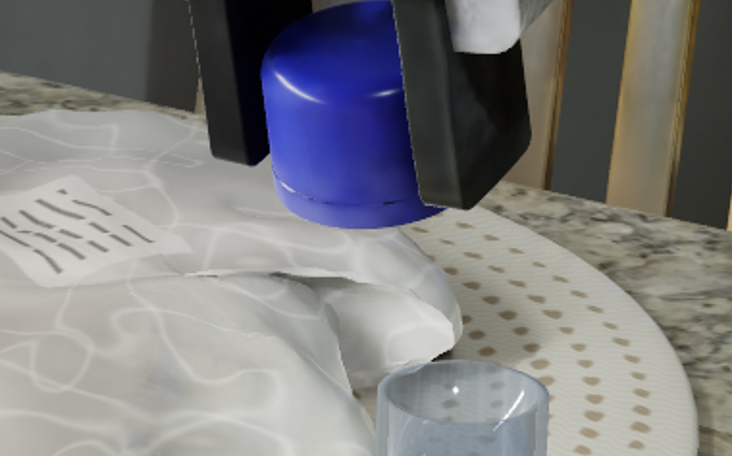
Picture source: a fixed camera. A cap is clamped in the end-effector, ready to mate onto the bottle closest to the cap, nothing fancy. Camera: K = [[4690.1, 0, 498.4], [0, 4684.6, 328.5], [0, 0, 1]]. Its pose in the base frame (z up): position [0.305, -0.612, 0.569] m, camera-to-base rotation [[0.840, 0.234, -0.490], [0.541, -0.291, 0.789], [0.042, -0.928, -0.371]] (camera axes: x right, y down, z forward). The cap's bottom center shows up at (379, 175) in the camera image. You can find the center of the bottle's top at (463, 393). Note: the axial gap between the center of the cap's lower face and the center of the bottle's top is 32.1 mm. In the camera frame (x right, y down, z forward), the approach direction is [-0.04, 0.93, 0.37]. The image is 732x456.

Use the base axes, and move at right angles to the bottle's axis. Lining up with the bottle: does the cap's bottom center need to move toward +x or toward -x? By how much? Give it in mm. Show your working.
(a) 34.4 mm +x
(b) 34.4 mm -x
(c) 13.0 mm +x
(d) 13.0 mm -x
Move to the right ≈ 13.4 mm, along [0.84, 0.54, 0.00]
Move away from the viewer ≈ -3.3 mm, along [-0.54, 0.84, 0.00]
x: 13.4 × 0.84 + -3.3 × -0.54 = 13.0 mm
So: c

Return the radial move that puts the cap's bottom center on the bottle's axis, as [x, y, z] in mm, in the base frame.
[13.0, 4.4, 0.0]

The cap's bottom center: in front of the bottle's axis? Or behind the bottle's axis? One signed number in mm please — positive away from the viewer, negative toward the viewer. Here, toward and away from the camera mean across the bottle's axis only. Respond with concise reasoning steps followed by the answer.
Bottom at (379, 175), bottle at (463, 393)
Gap along the axis ≈ 32.1 mm
Pushed straight on, it lands at (372, 380)
Its miss has a component of 8.7 px away from the viewer
Scale that way ≈ 2.61 px/mm
Offset = 8.7 / 2.61 = 3.3 mm
So: +3.3

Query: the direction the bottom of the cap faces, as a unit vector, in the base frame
[0.02, 0.22, -0.97]

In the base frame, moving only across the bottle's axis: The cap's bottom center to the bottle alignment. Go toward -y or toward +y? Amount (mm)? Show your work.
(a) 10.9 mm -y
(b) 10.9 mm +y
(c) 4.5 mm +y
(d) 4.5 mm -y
Move to the right ≈ 13.4 mm, along [0.84, 0.54, 0.00]
Move away from the viewer ≈ -3.3 mm, along [-0.54, 0.84, 0.00]
y: 13.4 × 0.54 + -3.3 × 0.84 = 4.5 mm
So: c

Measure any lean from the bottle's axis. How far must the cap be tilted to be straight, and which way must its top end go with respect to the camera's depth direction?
10 degrees, top end away from the camera

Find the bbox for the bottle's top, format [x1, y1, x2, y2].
[377, 360, 548, 426]

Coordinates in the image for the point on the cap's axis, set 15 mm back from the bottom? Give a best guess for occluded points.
(368, 85)

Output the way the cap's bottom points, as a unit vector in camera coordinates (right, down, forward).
[0.10, 0.84, 0.53]

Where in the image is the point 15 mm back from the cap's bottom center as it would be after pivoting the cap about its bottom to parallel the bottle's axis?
(383, 77)
